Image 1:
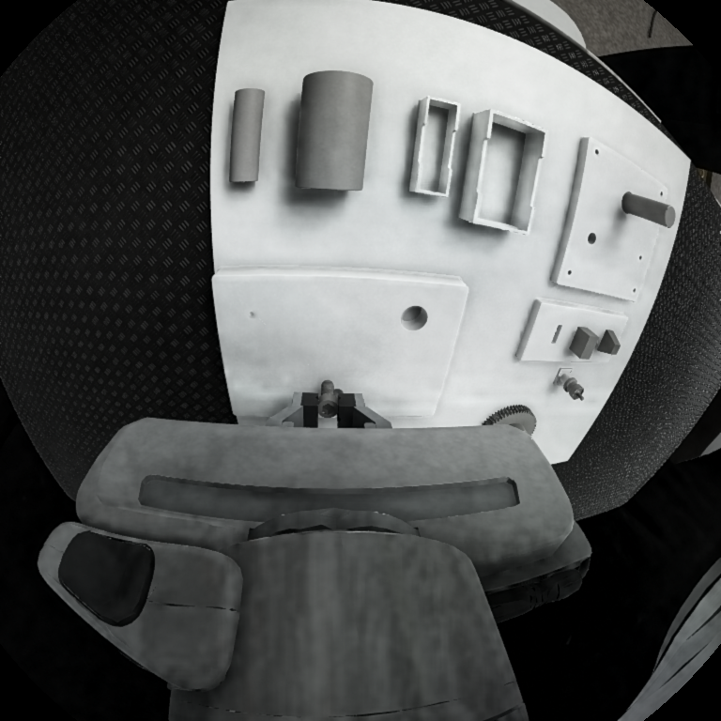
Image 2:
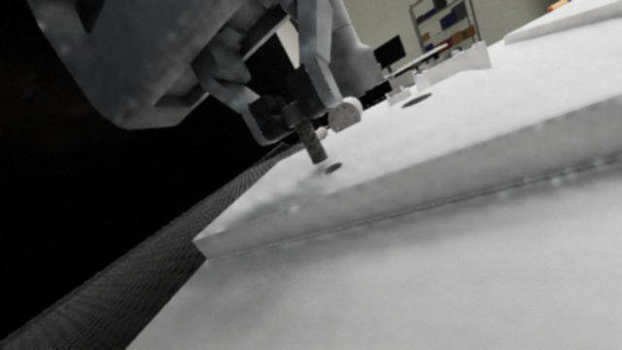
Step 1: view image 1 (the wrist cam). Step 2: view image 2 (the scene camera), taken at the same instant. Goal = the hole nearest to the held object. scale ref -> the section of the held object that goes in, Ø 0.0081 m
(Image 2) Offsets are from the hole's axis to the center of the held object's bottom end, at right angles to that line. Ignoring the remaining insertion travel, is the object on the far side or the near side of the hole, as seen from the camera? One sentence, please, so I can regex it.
It is on the far side.
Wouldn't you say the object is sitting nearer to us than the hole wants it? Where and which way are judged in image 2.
No
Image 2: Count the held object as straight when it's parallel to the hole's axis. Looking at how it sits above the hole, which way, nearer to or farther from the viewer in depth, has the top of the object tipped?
Away from the viewer
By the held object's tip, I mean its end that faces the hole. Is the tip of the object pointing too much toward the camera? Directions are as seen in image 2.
Yes
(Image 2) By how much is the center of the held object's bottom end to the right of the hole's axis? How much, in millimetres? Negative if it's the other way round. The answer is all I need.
-2.7
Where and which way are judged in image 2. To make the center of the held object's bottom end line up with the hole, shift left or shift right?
Right
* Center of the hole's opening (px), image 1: (336, 394)
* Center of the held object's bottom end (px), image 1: (327, 385)
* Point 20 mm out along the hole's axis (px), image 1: (338, 414)
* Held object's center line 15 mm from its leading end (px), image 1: (327, 397)
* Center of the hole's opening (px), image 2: (331, 168)
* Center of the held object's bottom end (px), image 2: (321, 161)
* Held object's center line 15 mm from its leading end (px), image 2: (306, 132)
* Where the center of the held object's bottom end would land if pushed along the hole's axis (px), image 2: (323, 165)
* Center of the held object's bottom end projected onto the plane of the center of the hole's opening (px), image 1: (327, 383)
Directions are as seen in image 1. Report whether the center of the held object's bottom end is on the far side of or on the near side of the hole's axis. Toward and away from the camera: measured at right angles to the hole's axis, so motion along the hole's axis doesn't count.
Near side
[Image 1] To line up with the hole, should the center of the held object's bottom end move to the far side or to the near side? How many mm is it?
Far side, 9.8 mm
